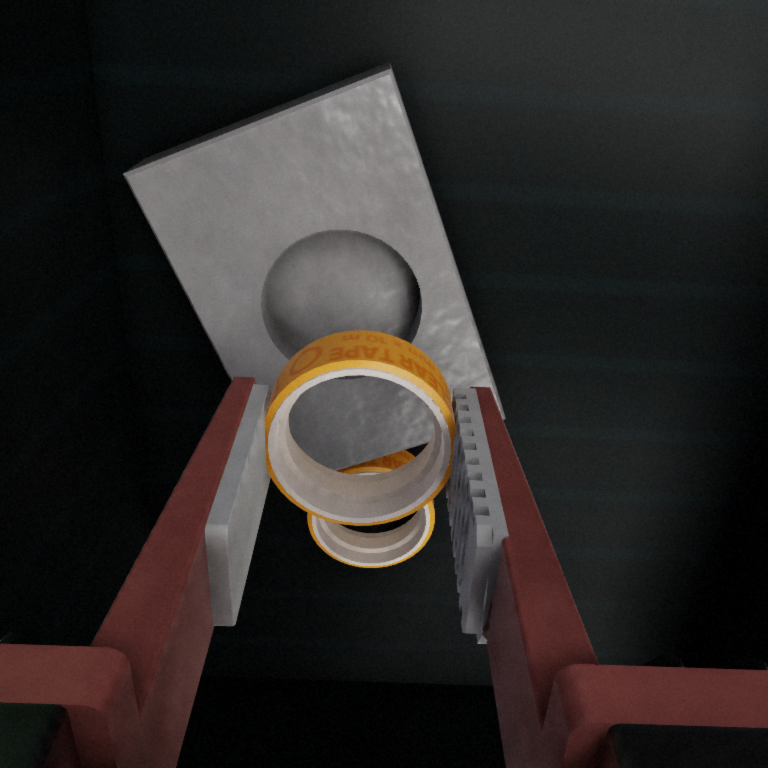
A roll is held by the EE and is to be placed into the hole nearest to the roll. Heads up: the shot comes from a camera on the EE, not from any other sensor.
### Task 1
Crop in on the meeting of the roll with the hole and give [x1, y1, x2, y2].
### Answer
[190, 120, 560, 490]
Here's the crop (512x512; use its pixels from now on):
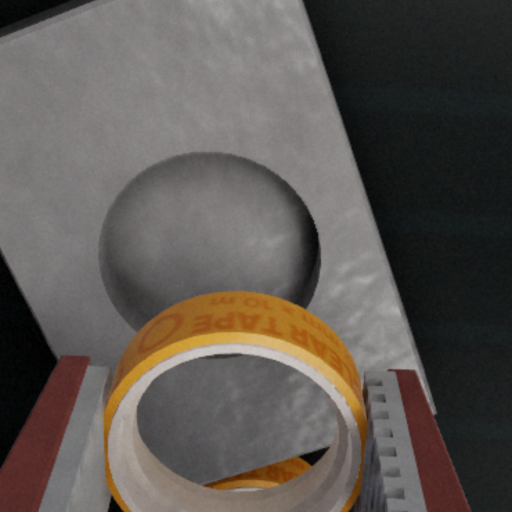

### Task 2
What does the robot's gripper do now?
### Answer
Shift the roll 5.9 mm left and 8.0 mm toward the camera. Then push it straight in.

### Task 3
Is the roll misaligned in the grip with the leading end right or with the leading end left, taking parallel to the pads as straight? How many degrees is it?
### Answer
0°
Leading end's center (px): (237, 403)
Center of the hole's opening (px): (209, 260)
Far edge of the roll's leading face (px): (227, 504)
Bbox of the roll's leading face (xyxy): [112, 289, 361, 504]
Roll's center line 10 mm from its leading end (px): (235, 442)
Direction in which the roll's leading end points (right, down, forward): [0.00, -0.47, 0.88]
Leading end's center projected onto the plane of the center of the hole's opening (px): (242, 309)
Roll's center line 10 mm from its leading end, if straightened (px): (235, 442)
